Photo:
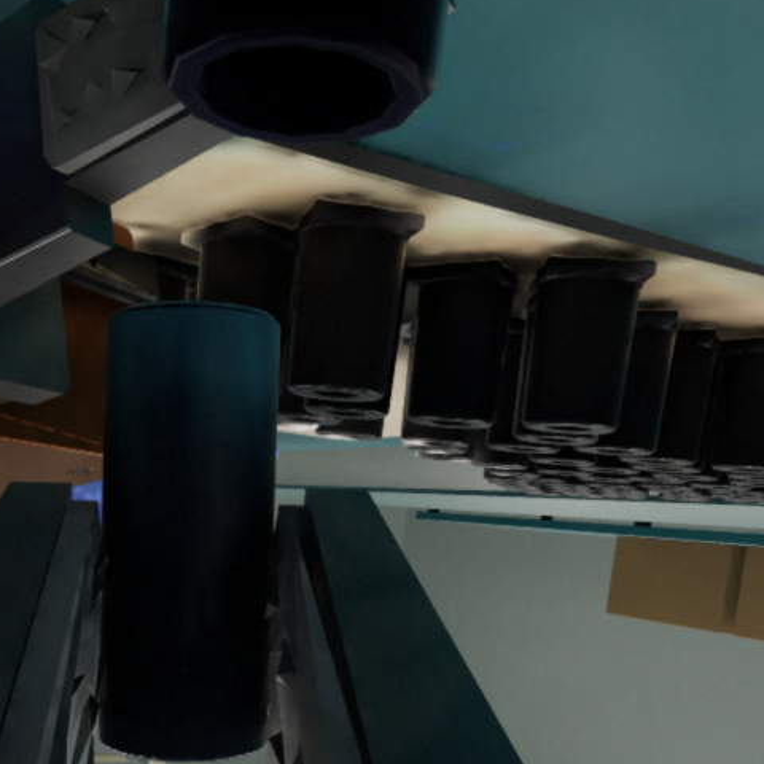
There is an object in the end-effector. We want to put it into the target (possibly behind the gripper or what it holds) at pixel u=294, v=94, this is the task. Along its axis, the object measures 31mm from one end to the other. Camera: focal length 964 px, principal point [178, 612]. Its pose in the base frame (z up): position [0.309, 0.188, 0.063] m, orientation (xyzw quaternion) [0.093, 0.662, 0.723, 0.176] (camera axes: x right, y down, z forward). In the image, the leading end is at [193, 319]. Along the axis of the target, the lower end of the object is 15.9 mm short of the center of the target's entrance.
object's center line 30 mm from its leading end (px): [182, 730]
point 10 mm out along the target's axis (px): [279, 241]
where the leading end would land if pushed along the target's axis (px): [215, 87]
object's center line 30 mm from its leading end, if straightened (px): [152, 727]

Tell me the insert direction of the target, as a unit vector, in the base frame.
[0.00, 0.00, -1.00]

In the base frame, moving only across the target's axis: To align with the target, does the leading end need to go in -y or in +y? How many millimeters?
+y, 2 mm

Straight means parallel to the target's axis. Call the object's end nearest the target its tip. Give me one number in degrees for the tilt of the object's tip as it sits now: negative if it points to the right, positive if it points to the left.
+4°

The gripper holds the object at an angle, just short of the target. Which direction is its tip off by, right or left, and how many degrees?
Left, 4 degrees
